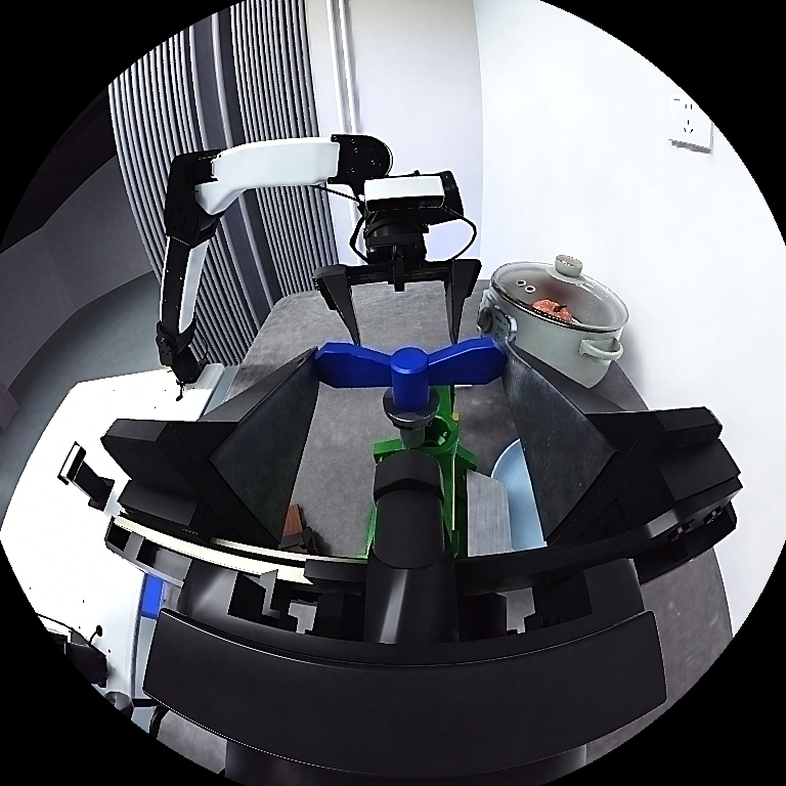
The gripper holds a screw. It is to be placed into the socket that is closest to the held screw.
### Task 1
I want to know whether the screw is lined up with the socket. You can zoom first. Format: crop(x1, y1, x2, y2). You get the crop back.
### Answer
crop(360, 350, 480, 470)
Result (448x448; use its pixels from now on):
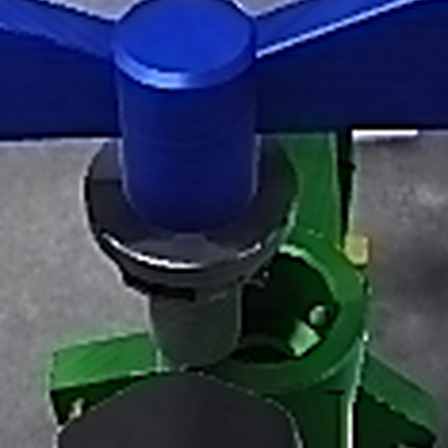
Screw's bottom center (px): [195, 334]
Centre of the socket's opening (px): [261, 300]
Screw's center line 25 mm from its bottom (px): [191, 212]
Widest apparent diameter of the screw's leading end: 90 px
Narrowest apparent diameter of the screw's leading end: 74 px
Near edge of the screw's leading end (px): [194, 372]
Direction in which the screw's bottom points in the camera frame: [0.07, 0.69, 0.72]
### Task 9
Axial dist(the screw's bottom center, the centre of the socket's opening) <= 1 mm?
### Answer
Yes
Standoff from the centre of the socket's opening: 0.0007 m
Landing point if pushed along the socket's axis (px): [195, 337]
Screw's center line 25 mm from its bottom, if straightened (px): [191, 210]
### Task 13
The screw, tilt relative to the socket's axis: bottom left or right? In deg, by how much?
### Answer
0 degrees
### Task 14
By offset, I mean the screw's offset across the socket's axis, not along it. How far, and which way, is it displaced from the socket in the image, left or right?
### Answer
8.9 mm left
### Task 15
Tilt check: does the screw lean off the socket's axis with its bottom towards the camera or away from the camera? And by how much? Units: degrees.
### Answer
1 degree away
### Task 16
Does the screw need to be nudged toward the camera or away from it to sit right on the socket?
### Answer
Away from it
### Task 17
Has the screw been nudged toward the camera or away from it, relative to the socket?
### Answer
Toward it
